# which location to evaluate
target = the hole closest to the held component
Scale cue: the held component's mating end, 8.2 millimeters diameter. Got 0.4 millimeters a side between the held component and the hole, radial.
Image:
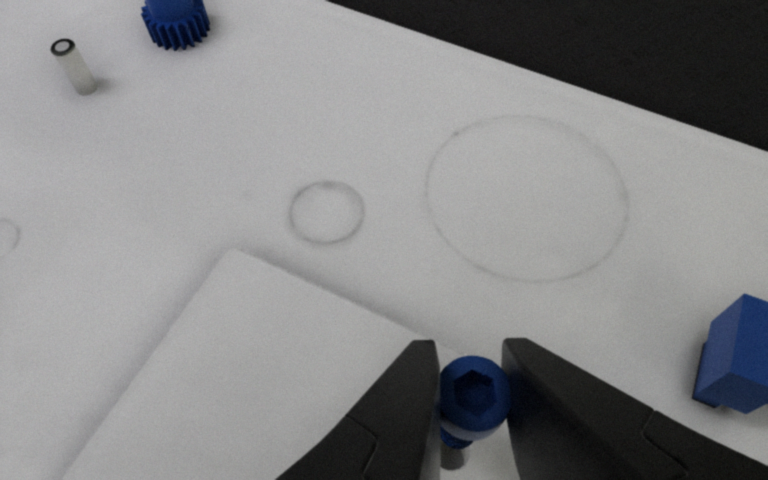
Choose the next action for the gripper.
Move the held component 0.7 mm toward the bottom of the picture. Then push it straight in.
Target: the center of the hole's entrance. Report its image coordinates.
[450, 449]
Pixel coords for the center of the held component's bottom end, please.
[456, 428]
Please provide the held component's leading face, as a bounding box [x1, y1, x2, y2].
[436, 408, 477, 449]
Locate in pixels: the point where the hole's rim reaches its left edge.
[430, 449]
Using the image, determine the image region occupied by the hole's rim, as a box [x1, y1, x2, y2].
[430, 429, 470, 469]
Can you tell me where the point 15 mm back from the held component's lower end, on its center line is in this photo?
[465, 410]
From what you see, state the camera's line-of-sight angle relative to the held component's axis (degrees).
14 degrees
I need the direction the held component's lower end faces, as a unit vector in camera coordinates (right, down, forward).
[0.00, 0.48, 0.87]
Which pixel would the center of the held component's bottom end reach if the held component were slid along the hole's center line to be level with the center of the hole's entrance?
[450, 445]
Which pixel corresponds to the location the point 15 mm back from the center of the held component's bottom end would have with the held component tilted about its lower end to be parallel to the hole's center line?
[464, 409]
